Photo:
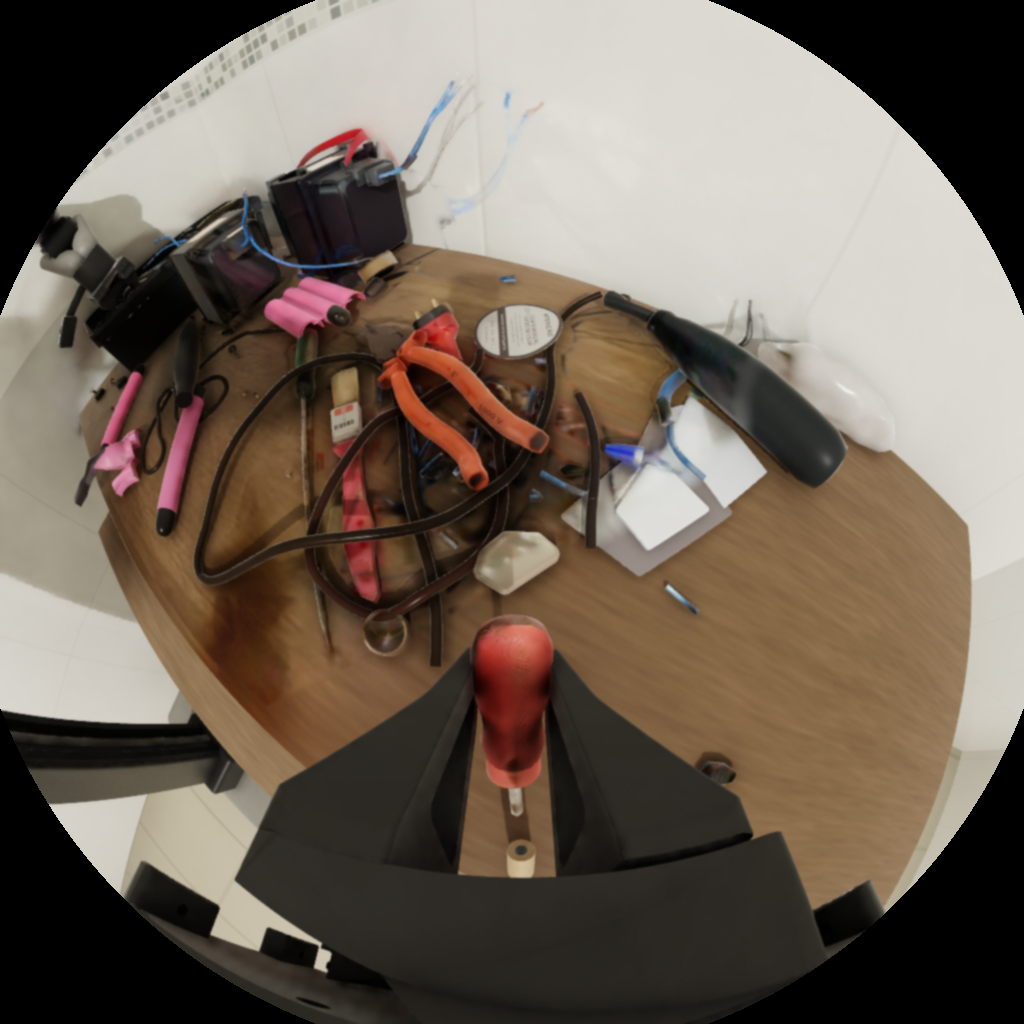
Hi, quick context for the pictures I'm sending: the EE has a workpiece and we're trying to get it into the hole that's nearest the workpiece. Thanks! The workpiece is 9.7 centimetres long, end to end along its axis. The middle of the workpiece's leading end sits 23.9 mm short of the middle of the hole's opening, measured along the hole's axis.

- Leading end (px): (517, 814)
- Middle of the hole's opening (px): (521, 850)
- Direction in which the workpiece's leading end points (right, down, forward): [0.02, 0.97, 0.26]
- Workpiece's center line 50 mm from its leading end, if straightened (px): (517, 735)
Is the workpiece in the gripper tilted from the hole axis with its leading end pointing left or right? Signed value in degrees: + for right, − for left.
1
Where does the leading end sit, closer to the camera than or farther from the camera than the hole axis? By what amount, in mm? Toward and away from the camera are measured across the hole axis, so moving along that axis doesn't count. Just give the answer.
Farther, 5.4 mm
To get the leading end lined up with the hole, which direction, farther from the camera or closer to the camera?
Closer
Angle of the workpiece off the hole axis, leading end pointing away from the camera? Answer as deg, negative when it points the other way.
4
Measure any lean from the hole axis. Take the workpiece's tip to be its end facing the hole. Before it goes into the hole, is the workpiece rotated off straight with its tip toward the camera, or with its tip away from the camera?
It's rotated with its tip away from the camera.
